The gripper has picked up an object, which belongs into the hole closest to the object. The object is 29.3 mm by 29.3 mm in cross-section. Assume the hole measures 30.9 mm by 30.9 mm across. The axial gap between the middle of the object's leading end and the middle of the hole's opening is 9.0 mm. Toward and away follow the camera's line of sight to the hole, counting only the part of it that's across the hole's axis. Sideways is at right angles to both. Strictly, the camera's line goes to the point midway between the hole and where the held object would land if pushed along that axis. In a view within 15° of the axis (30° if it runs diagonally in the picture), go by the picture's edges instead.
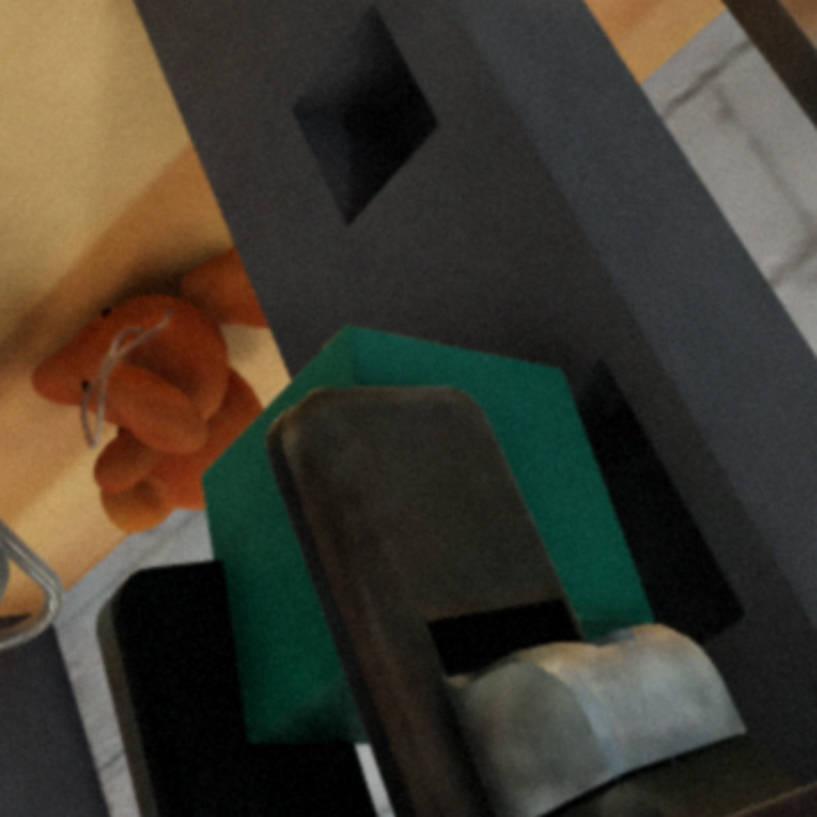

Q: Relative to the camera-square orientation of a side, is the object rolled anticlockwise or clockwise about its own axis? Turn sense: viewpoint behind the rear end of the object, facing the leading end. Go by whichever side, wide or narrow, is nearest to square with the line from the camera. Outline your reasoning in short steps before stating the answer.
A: Across its leading end, its midline runs from [483, 436] to [561, 687]
Square to the camera, that would run from [528, 417] to [511, 698]
So it's rolled about 31° anticlockwise
So: anticlockwise
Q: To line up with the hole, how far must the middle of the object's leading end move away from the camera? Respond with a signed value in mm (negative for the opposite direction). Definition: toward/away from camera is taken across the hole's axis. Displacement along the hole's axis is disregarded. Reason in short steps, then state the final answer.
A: Leading end at [520, 553], hole at [578, 548]
Gap along the axis ≈ 9.0 mm
Pushed straight in, it lands at [573, 542]
Its miss has a component of 4.1 px further from the camera
Scale that way ≈ 6.76 px/mm
Offset = 4.1 / 6.76 = 0.6 mm
So: -0.6
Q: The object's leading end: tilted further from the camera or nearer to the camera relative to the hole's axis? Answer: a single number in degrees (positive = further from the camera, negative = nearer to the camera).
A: -3
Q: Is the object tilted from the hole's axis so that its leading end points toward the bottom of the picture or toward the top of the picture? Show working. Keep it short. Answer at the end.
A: Leading end at [520, 553]
20 mm back along its center line: [371, 540]
If it were straight, that would be at [383, 581]
The difference has a component of 43.1 px toward the top of the picture
At about 10.54 px/mm, that's 43.1 / 10.54 = 4.1 mm
Its rear end leans asin(4.1 / 20) = 12° that way, so its leading end points toward the bottom of the picture
So: down
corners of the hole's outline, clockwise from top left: [443, 493], [602, 356], [746, 615], [555, 738]
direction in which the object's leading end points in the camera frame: [0.79, 0.23, 0.57]
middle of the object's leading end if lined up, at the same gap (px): [525, 559]
